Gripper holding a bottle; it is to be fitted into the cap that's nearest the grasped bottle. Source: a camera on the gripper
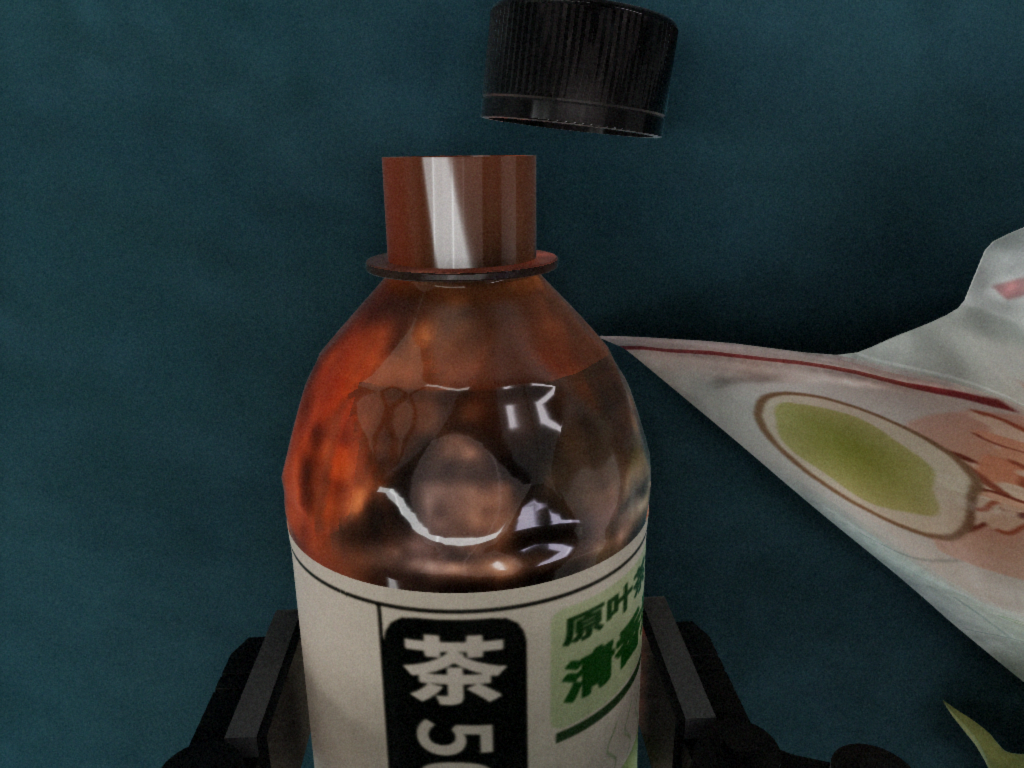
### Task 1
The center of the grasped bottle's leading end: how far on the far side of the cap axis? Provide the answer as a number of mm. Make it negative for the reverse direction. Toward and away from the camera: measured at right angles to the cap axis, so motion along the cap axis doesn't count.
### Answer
-2.9

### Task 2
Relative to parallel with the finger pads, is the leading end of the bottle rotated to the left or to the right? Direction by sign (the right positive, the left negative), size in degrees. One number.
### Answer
0

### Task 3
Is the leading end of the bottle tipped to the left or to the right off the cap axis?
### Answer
left

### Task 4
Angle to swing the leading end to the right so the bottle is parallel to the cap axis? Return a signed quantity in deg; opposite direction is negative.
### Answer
7

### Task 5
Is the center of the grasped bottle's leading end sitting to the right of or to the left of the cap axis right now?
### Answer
left

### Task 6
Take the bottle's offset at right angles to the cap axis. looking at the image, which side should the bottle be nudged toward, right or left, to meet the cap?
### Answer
right
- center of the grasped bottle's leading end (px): (459, 156)
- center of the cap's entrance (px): (570, 127)
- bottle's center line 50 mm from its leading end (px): (468, 442)
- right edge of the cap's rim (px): (653, 137)
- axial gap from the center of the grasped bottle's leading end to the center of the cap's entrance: 6.4 mm
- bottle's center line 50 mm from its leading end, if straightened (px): (434, 441)
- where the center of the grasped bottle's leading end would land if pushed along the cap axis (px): (462, 114)
